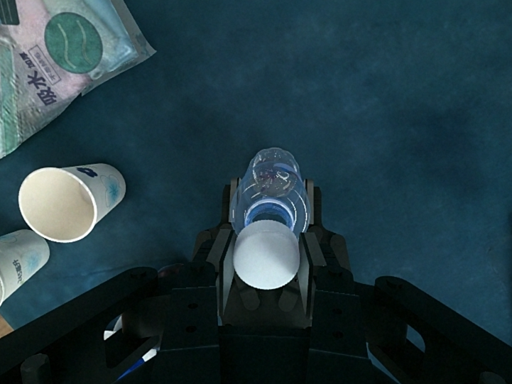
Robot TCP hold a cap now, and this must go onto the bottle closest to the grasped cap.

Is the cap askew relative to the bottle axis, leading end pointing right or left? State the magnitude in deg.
1° left

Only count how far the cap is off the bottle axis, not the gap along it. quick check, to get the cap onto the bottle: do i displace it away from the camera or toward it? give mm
away from the camera, 5.0 mm

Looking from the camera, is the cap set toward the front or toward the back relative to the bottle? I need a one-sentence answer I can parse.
It is set toward the front.

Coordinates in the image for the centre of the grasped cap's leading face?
[266, 248]

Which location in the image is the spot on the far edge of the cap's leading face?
[264, 276]

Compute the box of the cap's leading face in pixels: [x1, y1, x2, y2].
[234, 219, 298, 276]

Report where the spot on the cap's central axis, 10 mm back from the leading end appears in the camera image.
[266, 259]

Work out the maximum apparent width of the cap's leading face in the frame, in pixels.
64

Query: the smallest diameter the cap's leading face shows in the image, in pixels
56

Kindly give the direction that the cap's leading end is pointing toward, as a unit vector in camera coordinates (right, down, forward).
[0.02, -0.31, 0.95]

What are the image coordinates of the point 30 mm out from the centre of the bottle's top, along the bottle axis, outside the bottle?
[266, 253]

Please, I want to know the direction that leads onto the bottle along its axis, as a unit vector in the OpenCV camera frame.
[0.04, -0.23, 0.97]

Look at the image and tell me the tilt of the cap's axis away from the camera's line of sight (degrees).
30

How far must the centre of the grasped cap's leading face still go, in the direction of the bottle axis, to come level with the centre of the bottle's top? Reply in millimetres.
35.7 mm

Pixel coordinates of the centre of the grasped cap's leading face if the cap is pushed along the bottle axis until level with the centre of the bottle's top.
[269, 223]

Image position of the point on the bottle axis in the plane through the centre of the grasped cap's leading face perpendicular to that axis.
[266, 258]
